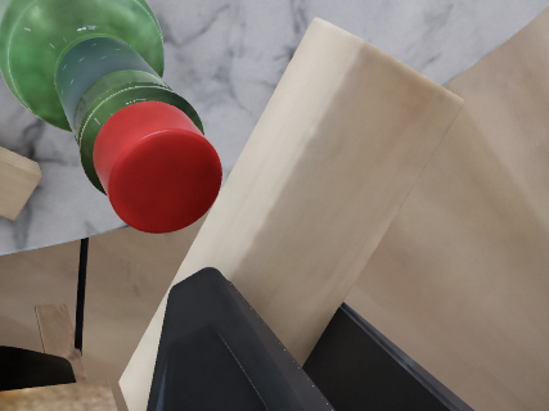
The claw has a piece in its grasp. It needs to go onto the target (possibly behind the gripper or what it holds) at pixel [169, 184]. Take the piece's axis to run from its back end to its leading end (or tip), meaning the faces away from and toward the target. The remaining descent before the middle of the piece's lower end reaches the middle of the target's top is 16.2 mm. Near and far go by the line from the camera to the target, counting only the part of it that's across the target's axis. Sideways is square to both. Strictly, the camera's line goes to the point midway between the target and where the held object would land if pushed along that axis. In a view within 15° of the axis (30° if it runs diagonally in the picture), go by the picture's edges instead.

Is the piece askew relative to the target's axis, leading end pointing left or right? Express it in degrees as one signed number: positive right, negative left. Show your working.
Leading end at [263, 230]
10 mm back along its center line: [287, 258]
If it were straight, that would be at [286, 259]
The difference has a component of 1.2 px right
At about 5.82 px/mm, that's 1.2 / 5.82 = 0.2 mm
Its back end leans asin(0.2 / 10) = 1° that way, so its leading end points left
=> -1

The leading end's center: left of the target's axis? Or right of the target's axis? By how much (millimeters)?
Right, 9.4 mm

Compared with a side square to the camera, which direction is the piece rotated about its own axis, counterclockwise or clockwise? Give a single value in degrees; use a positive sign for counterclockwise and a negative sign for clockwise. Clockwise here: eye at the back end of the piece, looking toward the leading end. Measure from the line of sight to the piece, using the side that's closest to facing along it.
26

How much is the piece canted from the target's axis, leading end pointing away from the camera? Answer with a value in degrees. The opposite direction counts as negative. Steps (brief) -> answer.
If it were straight, the piece would be seen about 40° from end-on
It's seen about 40° from end-on
Its back end leans 40 - 40 = 0°
=> 0

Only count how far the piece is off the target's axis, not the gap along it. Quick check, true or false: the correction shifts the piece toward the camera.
True
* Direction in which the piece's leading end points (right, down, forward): [-0.43, -0.46, 0.78]
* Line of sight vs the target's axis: 32°
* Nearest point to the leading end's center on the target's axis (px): [195, 226]
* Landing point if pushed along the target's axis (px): [231, 190]
